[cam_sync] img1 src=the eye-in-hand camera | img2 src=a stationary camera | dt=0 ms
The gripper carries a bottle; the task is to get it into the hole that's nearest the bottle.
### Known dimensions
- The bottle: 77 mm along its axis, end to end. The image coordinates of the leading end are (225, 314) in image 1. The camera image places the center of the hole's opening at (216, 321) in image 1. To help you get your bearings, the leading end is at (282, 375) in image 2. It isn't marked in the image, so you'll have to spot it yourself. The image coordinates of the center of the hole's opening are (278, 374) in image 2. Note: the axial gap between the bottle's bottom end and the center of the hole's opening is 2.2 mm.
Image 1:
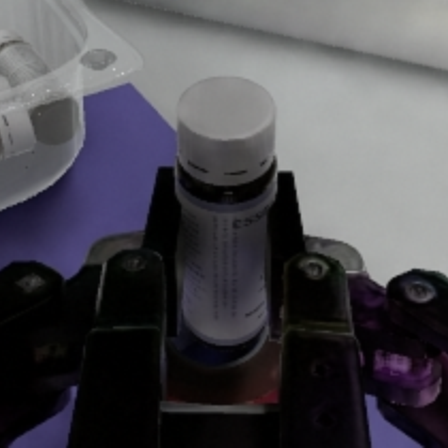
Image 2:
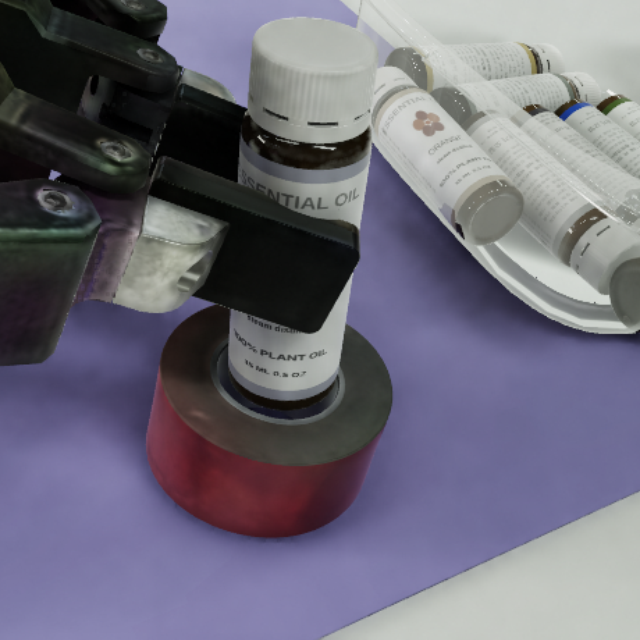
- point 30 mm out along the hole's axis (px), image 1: (217, 243)
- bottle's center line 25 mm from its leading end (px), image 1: (225, 258)
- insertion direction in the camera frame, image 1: [0.00, 0.86, 0.51]
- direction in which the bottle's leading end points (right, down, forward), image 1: [0.01, 0.80, 0.61]
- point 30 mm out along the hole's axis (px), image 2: (306, 268)
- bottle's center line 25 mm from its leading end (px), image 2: (291, 284)
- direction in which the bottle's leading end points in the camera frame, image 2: [-0.14, 0.77, 0.62]
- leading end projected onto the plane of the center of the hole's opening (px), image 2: (280, 382)
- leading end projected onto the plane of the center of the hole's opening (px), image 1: (225, 319)
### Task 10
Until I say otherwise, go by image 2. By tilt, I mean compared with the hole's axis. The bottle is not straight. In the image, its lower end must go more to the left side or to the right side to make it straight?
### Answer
left
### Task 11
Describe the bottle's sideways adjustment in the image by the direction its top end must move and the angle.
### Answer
Right, 7°
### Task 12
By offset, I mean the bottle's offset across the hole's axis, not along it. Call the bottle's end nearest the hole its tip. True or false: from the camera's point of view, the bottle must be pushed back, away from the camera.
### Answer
True
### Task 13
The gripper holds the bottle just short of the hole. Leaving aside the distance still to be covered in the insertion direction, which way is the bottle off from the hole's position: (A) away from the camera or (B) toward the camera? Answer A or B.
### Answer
B
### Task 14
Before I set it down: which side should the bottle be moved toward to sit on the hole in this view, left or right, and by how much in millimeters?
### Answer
Left, 1 millimeter
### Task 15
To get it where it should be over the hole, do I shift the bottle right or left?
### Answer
left
